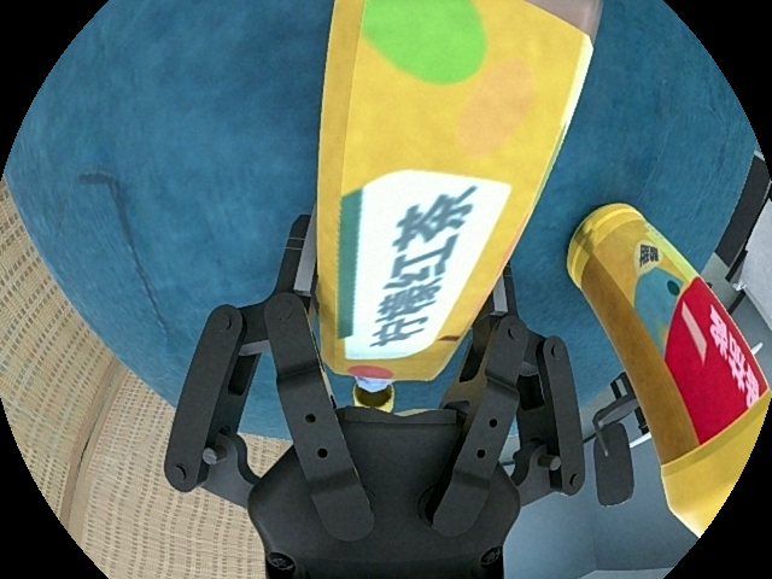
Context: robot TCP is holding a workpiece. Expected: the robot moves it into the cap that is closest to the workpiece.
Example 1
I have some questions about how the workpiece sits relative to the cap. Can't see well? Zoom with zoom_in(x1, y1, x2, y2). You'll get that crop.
zoom_in(290, 280, 450, 440)
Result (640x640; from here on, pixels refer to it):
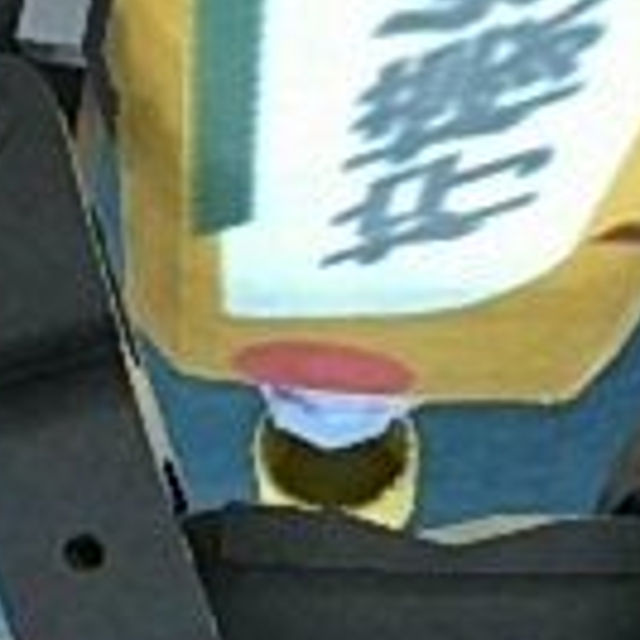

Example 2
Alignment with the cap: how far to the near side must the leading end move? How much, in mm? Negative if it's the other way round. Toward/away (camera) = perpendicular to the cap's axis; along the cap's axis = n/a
0.6

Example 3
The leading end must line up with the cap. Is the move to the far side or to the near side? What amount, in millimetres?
0.6 mm to the near side

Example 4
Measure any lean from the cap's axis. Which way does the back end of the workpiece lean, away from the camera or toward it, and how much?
Toward the camera, 3 degrees.

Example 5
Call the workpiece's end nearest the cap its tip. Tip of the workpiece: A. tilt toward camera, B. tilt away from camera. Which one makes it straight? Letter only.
A
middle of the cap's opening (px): (334, 443)
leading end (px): (331, 382)
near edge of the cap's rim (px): (340, 508)
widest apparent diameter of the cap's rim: 143 px
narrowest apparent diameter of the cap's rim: 123 px
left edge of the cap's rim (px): (262, 448)
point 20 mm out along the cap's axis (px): (330, 389)
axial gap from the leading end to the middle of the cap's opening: 21.3 mm
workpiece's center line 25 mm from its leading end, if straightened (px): (324, 297)
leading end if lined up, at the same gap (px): (329, 385)
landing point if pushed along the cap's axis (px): (336, 440)
